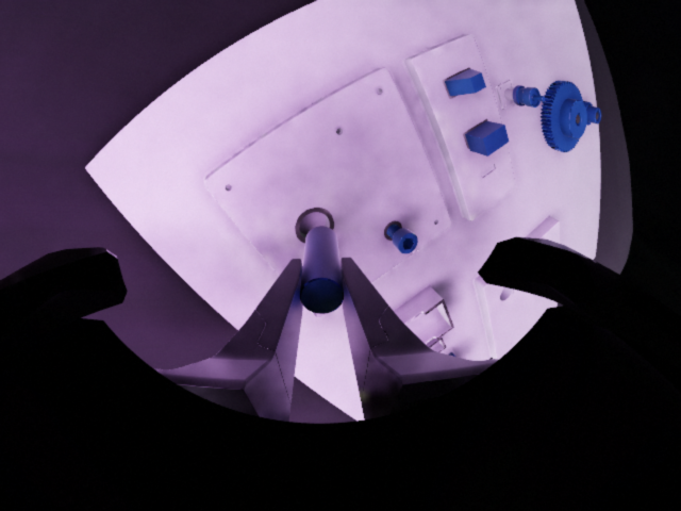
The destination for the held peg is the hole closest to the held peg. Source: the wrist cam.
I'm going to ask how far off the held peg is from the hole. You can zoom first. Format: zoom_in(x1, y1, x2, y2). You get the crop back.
zoom_in(260, 200, 390, 330)
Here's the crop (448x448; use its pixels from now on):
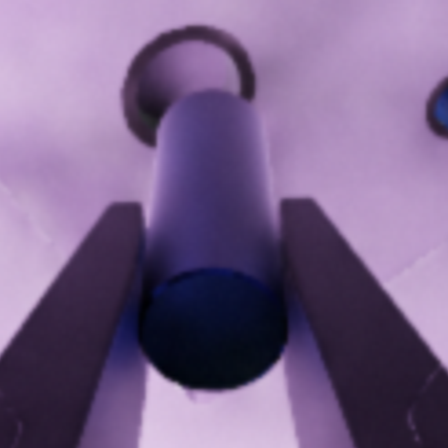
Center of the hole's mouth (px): (189, 92)
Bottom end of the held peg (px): (212, 138)
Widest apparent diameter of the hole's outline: 109 px
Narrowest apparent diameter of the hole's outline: 95 px
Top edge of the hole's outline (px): (187, 41)
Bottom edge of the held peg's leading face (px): (213, 188)
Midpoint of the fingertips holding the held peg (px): (200, 233)
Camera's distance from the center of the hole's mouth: 16.6 cm
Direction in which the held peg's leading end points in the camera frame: [-0.06, -0.46, 0.89]
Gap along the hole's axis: 14.1 mm
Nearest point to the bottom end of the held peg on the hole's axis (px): (212, 129)
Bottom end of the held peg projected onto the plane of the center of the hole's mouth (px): (188, 101)

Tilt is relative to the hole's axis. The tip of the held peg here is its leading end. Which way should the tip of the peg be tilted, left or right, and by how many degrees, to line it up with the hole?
Left, 15 degrees

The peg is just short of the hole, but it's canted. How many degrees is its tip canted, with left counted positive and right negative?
-15°

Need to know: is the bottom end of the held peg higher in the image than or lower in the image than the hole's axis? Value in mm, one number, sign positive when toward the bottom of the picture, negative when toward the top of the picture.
1.6
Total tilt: 15 degrees
